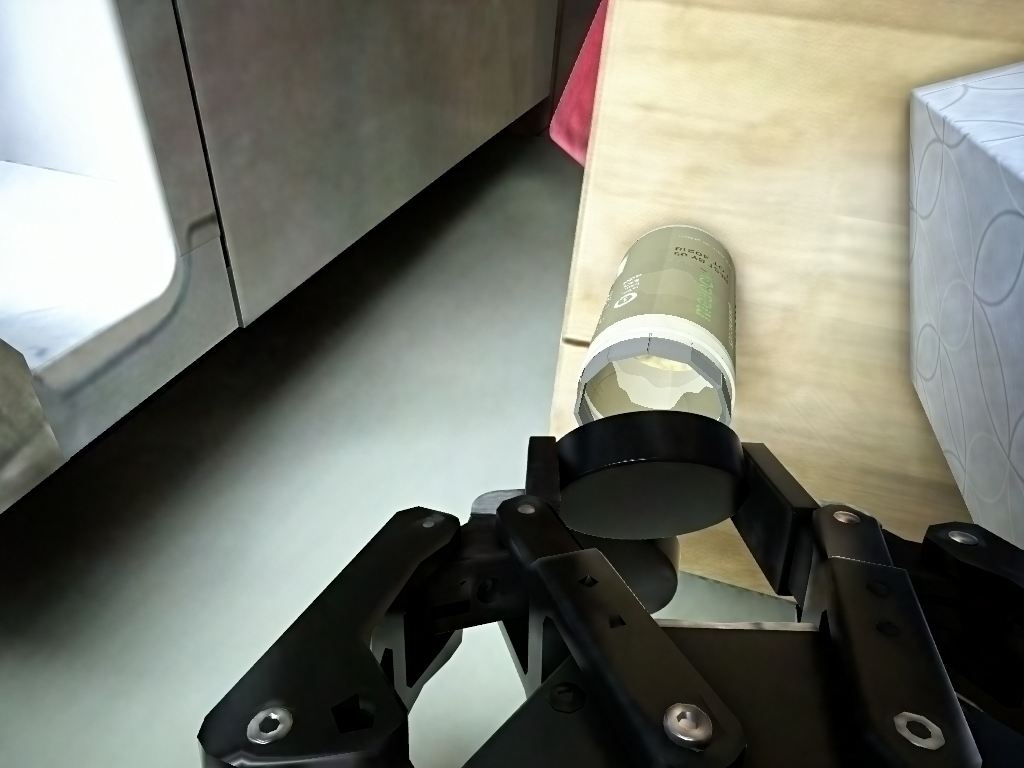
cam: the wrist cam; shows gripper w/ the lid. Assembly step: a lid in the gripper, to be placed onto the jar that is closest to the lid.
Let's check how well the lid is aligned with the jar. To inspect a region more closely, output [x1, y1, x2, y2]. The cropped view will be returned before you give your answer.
[540, 210, 860, 530]
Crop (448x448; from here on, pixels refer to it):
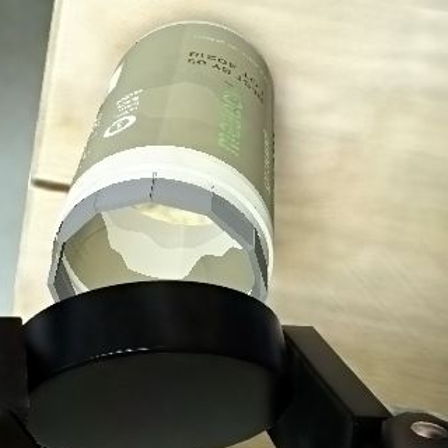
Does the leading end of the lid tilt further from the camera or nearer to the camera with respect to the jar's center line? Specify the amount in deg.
21° nearer
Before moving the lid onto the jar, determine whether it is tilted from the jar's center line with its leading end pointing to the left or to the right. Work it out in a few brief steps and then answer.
Leading end at [142, 349]
10 mm back along its center line: [148, 397]
If it were straight, that would be at [136, 384]
The difference has a component of 14.6 px to the right
At about 5.63 px/mm, that's 14.6 / 5.63 = 2.6 mm
Its rear end leans asin(2.6 / 10) = 15° that way, so its leading end points to the left
=> Left
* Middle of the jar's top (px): [152, 289]
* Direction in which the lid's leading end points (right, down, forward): [0.01, -0.82, 0.57]
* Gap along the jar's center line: 18.6 mm
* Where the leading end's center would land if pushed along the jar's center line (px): [152, 291]
